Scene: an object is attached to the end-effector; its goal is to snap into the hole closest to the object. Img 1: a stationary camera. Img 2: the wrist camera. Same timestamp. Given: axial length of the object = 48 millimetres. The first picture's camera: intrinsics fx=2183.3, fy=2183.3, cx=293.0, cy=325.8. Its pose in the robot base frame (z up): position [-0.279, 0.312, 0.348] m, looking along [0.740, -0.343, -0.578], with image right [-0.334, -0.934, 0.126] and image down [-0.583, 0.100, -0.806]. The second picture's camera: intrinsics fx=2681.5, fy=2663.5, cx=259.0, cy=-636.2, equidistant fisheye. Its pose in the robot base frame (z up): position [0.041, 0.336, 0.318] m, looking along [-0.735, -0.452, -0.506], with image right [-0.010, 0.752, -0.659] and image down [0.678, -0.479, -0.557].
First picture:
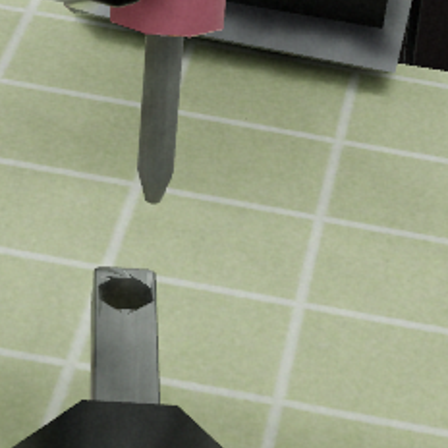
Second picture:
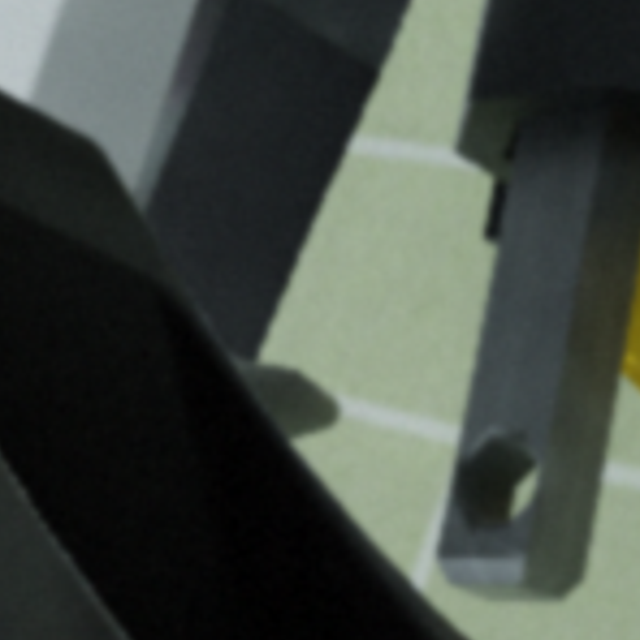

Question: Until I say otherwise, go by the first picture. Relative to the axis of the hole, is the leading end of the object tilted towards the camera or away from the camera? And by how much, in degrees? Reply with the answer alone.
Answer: Towards, 12°
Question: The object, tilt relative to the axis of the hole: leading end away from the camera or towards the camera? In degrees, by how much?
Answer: Towards, 12°
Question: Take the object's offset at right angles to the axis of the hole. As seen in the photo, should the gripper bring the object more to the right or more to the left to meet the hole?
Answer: It should bring it more to the left.
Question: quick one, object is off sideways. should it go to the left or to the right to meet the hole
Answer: to the left
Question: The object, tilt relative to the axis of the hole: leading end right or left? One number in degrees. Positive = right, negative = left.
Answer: 2
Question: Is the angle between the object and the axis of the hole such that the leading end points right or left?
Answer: Right
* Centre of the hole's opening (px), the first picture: [125, 293]
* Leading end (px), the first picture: [152, 202]
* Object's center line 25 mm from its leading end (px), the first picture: [165, 27]
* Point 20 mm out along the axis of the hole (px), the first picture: [137, 174]
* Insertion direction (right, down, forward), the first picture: [-0.13, 0.81, 0.58]
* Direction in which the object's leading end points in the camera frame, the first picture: [-0.09, 0.91, 0.40]
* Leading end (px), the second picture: [330, 412]
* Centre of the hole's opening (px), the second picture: [495, 479]
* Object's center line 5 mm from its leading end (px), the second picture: [282, 404]
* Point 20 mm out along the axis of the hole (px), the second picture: [318, 396]
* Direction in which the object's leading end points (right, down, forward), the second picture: [0.68, 0.38, 0.63]
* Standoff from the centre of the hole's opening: 15.8 mm
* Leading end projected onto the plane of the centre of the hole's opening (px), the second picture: [469, 477]
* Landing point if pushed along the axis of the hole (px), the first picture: [143, 295]
